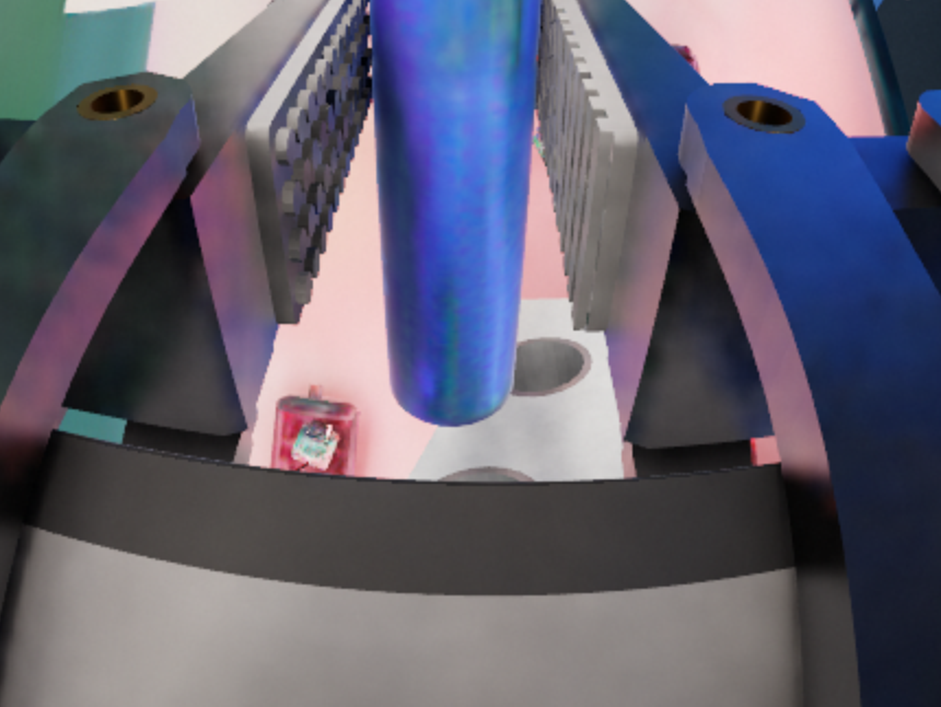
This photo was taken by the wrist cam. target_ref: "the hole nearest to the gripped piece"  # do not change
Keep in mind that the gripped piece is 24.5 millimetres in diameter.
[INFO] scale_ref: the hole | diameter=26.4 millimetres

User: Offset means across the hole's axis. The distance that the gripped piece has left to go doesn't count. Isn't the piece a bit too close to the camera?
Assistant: No
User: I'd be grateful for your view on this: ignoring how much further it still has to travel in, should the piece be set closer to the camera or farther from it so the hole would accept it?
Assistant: closer
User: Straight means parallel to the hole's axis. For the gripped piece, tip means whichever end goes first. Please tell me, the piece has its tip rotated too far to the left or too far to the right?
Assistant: Too far to the left.
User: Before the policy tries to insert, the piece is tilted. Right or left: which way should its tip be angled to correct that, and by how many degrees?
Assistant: Right, 8 degrees
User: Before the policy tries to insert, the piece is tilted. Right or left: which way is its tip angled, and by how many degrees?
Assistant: Left, 8 degrees
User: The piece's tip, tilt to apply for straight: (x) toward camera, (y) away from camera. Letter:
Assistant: x
